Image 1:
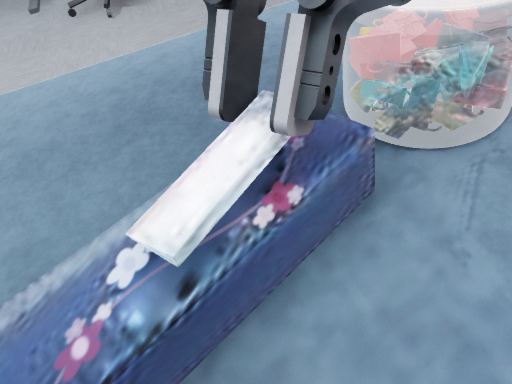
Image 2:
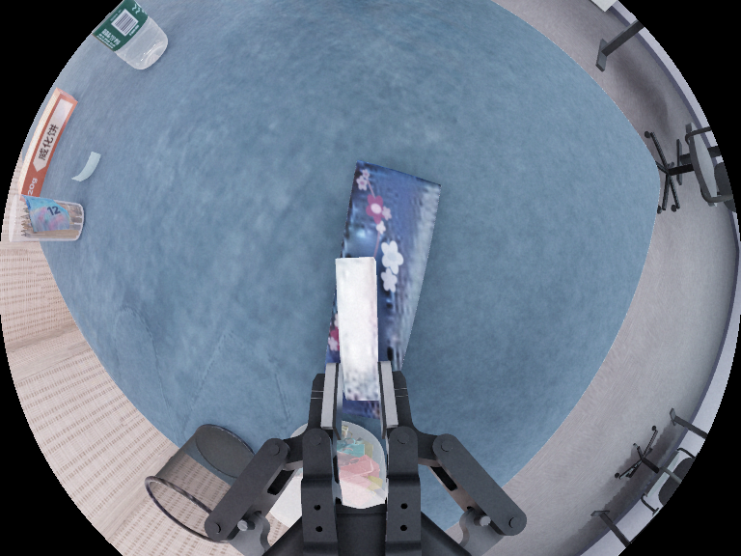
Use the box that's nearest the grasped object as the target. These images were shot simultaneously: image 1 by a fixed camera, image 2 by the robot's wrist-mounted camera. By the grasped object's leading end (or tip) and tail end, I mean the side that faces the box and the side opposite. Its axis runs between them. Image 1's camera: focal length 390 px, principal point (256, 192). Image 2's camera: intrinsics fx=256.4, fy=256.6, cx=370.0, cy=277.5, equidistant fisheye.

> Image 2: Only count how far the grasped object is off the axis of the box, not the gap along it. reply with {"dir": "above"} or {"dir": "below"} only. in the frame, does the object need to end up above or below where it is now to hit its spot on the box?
{"dir": "above"}

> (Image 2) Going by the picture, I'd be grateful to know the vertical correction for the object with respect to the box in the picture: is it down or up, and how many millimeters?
Up, 14.6 mm

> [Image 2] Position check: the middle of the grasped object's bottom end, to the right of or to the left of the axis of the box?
left

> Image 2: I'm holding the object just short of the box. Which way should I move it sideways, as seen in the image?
Right.
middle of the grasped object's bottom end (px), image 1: (230, 173)
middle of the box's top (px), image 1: (198, 223)
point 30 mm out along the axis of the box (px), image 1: (174, 163)
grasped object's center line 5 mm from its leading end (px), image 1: (227, 162)
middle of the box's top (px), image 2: (373, 300)
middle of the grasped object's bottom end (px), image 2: (358, 330)
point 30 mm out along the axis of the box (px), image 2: (374, 309)
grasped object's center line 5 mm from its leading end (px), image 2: (358, 333)
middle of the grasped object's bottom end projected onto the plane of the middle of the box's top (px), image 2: (359, 323)
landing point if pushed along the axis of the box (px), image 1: (239, 204)
